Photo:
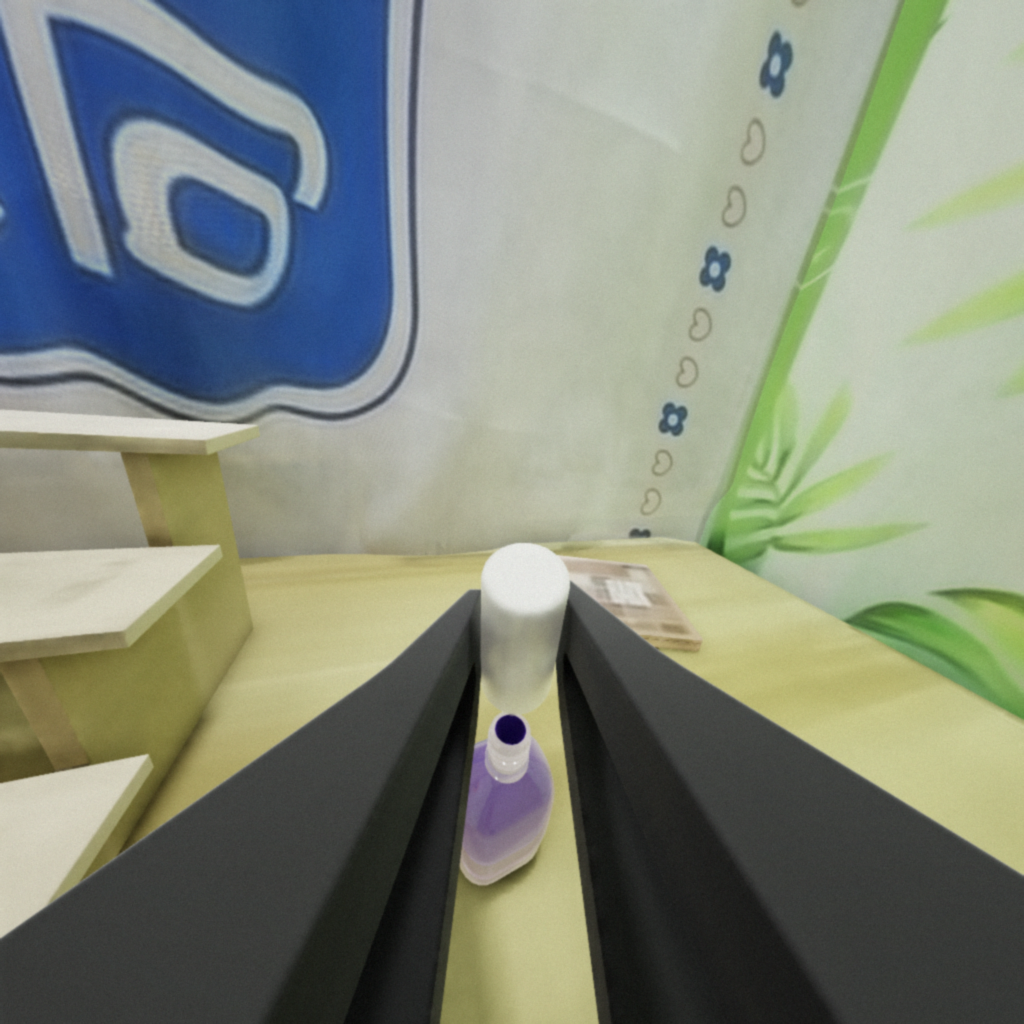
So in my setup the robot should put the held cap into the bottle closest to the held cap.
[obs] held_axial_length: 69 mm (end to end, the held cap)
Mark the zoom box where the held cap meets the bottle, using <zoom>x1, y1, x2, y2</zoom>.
<zoom>410, 590, 590, 770</zoom>
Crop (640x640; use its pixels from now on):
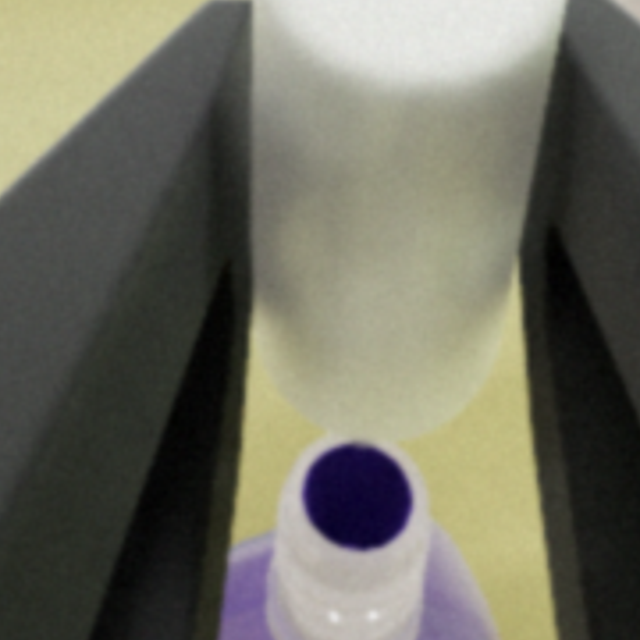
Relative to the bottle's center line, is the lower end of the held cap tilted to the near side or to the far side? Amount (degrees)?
far side, 24°
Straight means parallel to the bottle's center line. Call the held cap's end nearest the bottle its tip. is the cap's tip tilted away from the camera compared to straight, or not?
yes
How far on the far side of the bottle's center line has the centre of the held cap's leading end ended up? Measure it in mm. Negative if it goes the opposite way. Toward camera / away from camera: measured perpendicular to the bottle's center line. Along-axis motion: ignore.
+3
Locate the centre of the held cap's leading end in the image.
[364, 427]
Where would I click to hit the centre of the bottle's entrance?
[357, 493]
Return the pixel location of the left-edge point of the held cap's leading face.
[341, 422]
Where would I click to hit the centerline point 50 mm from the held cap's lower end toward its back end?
[392, 144]
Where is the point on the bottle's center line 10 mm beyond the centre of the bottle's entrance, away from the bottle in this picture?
[369, 405]
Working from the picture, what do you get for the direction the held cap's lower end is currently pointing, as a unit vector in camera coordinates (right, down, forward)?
[-0.03, 0.73, 0.68]
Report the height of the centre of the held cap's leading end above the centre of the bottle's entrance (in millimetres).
4 mm
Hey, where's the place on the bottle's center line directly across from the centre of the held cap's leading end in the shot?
[362, 462]
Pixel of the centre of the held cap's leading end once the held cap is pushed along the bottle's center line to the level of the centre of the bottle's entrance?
[360, 457]
